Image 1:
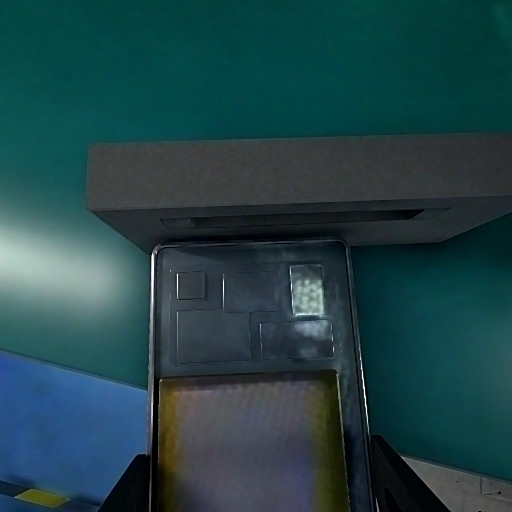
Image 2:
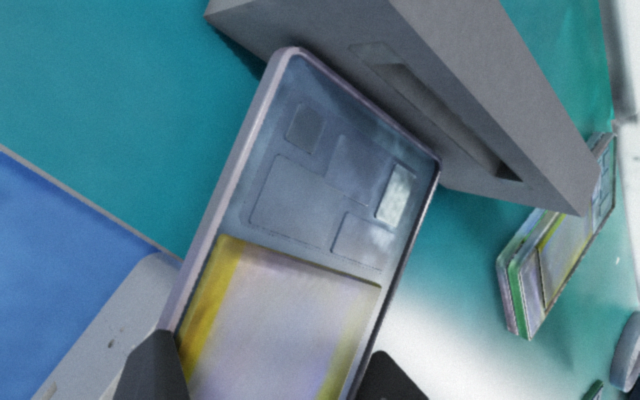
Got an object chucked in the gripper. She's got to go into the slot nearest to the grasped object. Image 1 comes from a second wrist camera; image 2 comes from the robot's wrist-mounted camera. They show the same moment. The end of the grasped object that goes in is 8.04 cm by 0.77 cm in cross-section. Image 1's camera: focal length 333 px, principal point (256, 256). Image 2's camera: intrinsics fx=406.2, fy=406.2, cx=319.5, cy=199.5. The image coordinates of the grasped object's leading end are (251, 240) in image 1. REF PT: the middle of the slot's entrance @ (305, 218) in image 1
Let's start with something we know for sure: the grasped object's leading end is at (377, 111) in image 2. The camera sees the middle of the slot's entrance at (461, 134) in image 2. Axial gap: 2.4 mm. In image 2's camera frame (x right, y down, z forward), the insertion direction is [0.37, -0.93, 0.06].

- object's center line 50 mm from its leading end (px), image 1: (256, 366)
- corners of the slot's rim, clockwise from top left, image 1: (186, 218), (426, 209), (410, 219), (191, 228)
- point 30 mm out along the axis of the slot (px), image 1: (312, 302)
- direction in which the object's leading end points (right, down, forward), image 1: [-0.04, -0.98, 0.21]
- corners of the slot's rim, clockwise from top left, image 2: (368, 64), (402, 62), (524, 182), (496, 177)
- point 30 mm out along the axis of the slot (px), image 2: (427, 222)
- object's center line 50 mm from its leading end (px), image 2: (318, 257)
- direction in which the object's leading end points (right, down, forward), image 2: [0.38, -0.92, 0.07]
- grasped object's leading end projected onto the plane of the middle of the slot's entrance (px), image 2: (380, 104)
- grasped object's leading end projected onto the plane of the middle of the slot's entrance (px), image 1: (251, 235)

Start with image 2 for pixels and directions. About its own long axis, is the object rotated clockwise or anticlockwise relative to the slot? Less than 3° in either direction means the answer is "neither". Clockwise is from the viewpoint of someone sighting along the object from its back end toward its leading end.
neither

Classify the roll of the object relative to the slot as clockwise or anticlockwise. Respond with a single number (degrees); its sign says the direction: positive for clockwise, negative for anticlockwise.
-1

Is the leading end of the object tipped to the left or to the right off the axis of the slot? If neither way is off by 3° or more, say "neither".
neither

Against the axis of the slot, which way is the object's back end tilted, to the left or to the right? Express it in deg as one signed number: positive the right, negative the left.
0

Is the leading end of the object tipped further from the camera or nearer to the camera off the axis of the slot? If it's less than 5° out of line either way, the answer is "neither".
neither
